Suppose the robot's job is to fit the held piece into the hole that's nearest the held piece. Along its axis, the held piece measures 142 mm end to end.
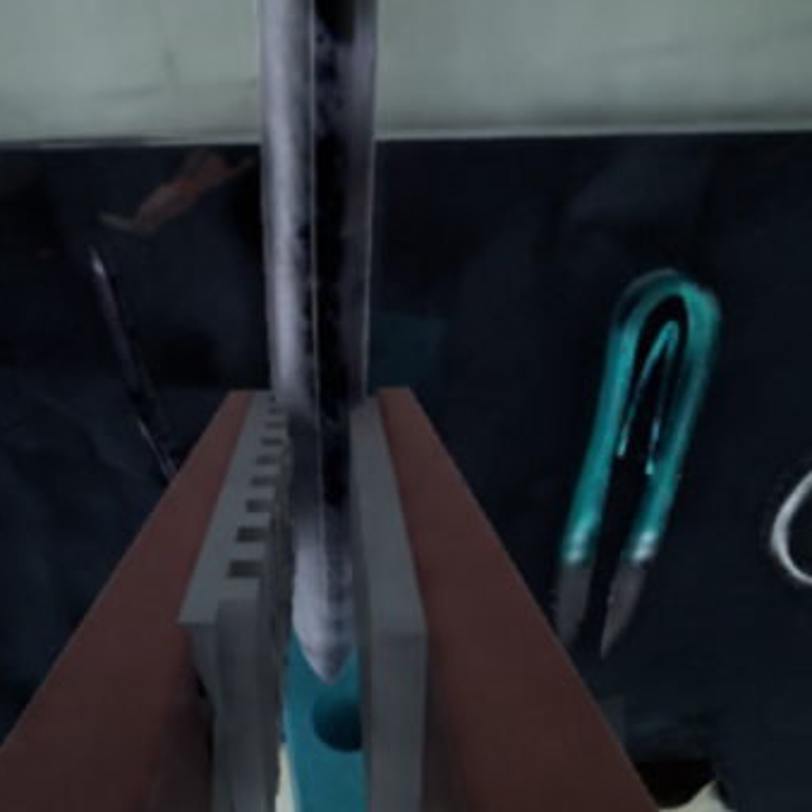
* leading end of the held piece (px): (330, 680)
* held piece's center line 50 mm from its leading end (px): (321, 403)
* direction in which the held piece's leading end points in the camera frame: [0.03, 0.83, 0.56]
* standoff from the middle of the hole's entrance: 4.9 mm
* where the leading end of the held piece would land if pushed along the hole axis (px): (330, 699)
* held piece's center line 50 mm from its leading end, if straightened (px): (327, 398)
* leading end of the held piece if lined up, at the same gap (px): (345, 697)
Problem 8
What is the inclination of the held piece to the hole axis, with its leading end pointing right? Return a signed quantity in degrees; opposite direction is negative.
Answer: 1
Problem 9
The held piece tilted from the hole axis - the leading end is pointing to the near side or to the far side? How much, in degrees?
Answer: far side, 1 degree
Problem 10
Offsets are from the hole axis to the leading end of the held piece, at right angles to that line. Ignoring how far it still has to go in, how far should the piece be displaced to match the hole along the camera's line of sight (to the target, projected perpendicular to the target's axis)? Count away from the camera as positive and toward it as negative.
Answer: -3.0 mm
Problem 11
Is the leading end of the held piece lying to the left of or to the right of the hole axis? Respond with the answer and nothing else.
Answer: left
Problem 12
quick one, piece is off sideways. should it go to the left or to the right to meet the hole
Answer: to the right
